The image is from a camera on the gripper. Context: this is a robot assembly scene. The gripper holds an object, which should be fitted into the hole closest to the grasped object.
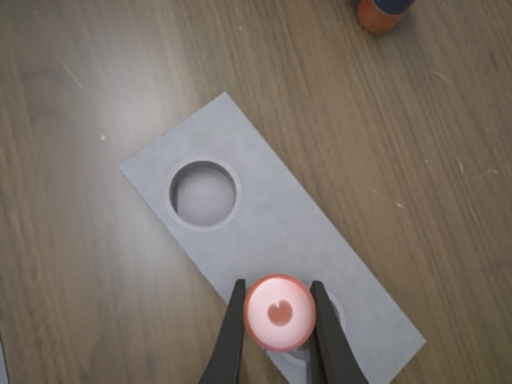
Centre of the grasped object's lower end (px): [275, 306]
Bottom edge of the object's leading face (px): [275, 340]
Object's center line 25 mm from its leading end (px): [279, 312]
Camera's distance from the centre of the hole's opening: 15.8 cm
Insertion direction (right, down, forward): [-0.17, 0.15, 0.97]
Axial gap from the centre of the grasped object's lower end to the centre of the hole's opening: 5.4 mm
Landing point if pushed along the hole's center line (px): [272, 304]
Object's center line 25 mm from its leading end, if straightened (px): [291, 321]

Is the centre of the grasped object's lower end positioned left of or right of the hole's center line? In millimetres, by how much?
Left, 17.0 mm

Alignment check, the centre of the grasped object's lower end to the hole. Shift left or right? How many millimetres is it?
Right, 17.0 mm

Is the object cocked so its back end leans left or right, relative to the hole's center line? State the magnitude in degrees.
Left, 10°

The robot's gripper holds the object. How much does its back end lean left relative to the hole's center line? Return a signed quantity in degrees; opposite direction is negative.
+10

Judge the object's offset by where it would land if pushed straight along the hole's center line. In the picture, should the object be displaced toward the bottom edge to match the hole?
Yes

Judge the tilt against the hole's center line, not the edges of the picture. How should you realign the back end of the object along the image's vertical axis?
Tilt it down

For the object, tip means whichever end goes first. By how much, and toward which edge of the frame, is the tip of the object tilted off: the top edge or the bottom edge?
7° toward the bottom edge
